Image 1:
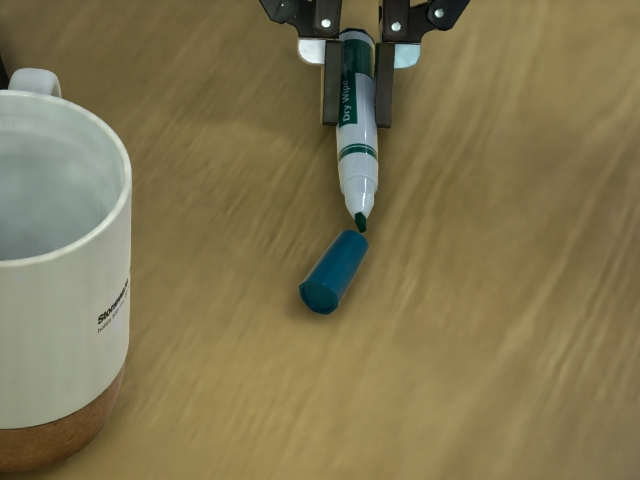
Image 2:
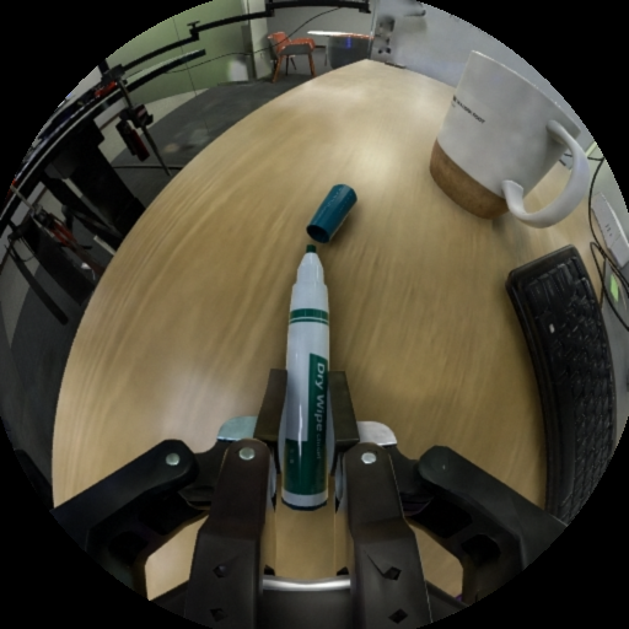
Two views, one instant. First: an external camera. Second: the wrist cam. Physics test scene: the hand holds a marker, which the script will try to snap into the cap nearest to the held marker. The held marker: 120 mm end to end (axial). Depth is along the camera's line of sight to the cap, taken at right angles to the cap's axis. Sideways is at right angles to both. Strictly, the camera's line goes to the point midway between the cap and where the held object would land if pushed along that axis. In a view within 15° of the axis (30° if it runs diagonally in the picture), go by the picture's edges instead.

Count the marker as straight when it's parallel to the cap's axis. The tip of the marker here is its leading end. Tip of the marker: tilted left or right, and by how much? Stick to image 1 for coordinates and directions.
Right by 24°

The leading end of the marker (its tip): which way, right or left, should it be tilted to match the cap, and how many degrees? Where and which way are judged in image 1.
Left, 24°

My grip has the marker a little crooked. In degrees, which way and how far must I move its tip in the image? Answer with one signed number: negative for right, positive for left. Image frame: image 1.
24°
